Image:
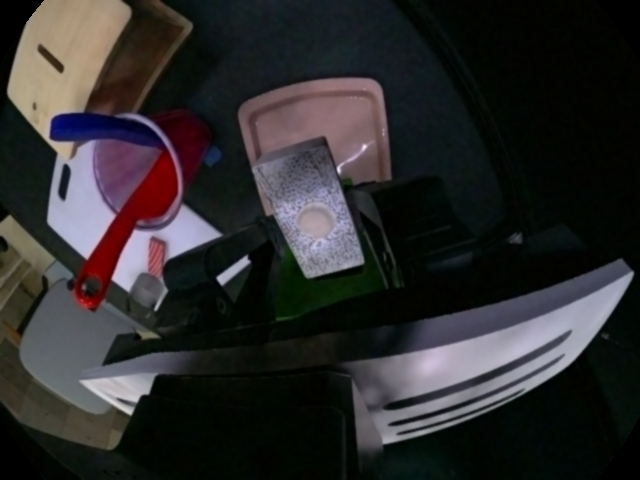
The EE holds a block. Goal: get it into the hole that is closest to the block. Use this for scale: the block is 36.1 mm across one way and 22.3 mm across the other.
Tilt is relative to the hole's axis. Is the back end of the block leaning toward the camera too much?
No
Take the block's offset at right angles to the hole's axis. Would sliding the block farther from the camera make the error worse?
No
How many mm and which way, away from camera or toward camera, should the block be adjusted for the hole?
11.1 mm away from the camera.
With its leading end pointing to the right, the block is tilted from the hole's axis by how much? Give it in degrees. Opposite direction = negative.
8.0
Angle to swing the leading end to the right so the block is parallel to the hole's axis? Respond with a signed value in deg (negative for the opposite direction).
-8.0
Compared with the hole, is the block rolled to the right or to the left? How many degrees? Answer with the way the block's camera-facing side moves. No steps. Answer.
Left, 0.8°
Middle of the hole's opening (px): (336, 266)
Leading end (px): (334, 260)
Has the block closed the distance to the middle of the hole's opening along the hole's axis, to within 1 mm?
No
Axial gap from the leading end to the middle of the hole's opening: 15.5 mm
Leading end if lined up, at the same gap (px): (332, 249)
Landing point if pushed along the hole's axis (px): (338, 277)
